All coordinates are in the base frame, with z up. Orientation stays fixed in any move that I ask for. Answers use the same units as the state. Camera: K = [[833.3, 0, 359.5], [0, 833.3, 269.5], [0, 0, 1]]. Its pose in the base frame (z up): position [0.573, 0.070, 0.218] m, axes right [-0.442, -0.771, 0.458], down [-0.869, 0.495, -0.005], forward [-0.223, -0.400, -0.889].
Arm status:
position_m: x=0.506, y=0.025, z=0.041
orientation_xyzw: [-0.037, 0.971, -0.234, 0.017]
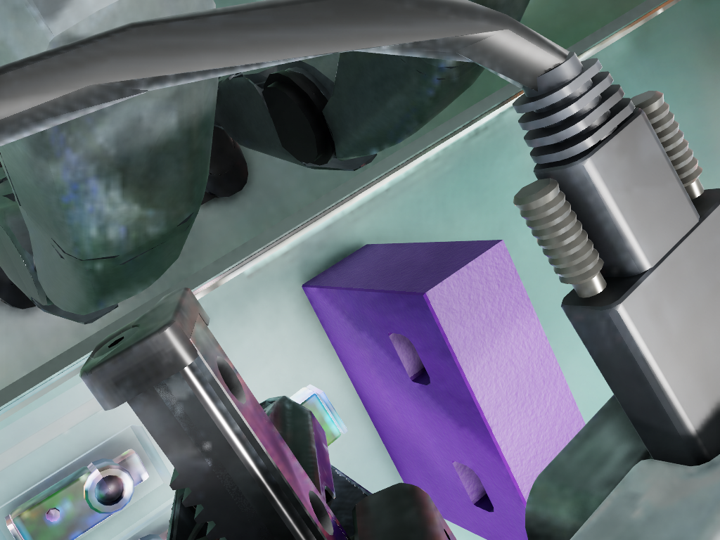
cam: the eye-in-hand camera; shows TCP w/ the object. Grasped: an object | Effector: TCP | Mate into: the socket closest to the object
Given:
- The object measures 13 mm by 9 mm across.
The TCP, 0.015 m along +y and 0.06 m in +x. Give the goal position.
x=0.566, y=0.040, z=0.041

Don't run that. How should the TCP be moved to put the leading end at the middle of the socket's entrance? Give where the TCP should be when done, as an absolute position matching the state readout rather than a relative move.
x=0.504, y=0.001, z=0.041
